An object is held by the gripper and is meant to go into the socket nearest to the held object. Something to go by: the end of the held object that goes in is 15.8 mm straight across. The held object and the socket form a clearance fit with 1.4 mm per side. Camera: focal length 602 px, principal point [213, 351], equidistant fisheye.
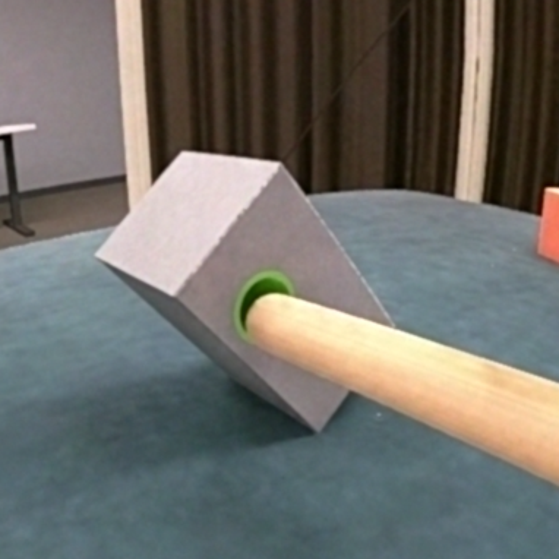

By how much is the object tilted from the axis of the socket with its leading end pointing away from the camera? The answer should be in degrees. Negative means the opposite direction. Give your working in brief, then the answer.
If it were straight, the object would be seen about 42° from end-on
It's seen about 33° from end-on
Its rear end leans 42 - 33 = 9° towards the camera, so its leading end points away from the camera
=> 9
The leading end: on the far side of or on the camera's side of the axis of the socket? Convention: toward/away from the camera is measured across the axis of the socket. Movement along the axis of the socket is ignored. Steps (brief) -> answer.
Leading end at [266, 319], socket at [265, 308]
Gap along the axis ≈ 6.8 mm
Pushed straight in, it lands at [251, 312]
Its miss has a component of 11.3 px towards the camera
Scale that way ≈ 2.64 px/mm
Offset = 11.3 / 2.64 = 4.3 mm
=> camera's side
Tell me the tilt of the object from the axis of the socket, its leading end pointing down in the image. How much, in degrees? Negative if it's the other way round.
3
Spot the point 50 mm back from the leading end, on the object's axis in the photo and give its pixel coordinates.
[388, 364]
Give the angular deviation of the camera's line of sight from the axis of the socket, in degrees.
42 degrees
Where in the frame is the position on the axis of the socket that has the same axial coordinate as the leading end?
[280, 315]
